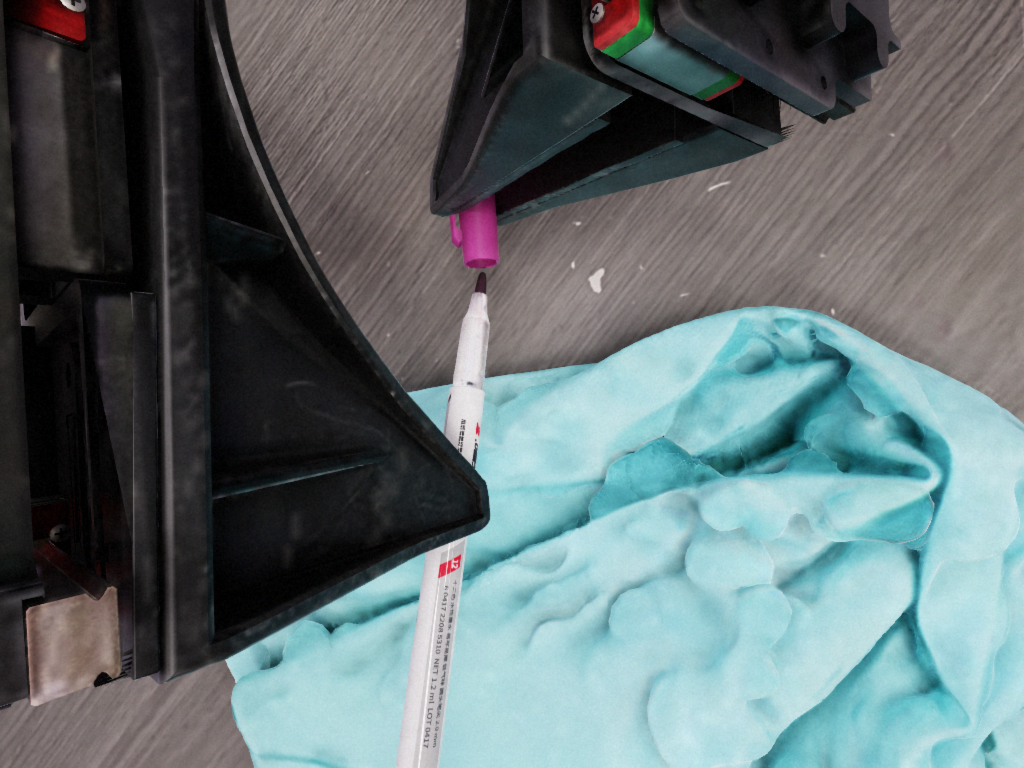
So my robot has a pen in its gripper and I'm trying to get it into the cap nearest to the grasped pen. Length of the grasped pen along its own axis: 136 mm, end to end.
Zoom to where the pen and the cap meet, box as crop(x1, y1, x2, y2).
crop(430, 250, 570, 390)
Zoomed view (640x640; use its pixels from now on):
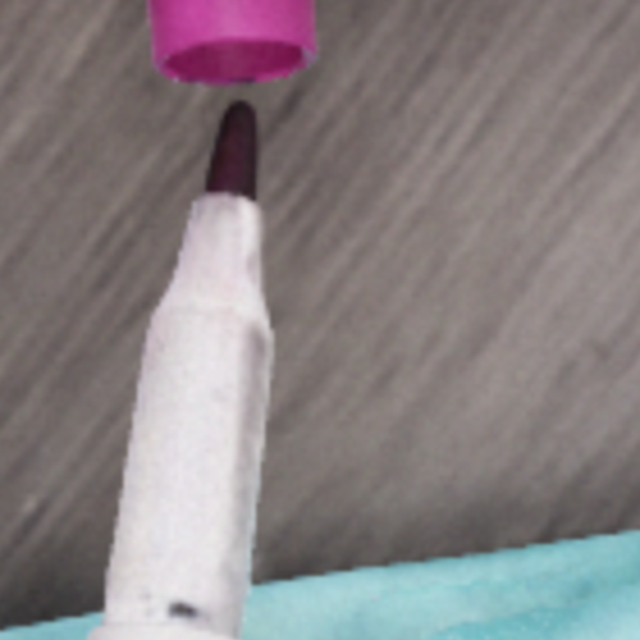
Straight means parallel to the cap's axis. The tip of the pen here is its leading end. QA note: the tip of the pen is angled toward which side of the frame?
Right
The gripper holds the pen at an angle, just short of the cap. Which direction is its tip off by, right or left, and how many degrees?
Right, 11 degrees
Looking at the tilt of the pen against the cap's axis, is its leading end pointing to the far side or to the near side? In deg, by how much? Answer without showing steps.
Far side, 11°
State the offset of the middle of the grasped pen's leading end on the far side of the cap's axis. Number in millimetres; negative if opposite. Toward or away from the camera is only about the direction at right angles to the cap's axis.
0
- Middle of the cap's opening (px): (235, 63)
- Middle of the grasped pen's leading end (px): (242, 102)
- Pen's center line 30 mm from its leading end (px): (184, 542)
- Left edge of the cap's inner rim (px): (165, 68)
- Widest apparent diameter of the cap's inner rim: 138 px
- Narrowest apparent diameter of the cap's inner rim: 39 px
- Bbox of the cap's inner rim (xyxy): [166, 42, 303, 82]
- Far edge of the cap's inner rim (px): (236, 82)
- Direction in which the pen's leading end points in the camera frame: [0.11, -0.96, 0.25]
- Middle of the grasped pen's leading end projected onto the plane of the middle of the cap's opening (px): (238, 61)
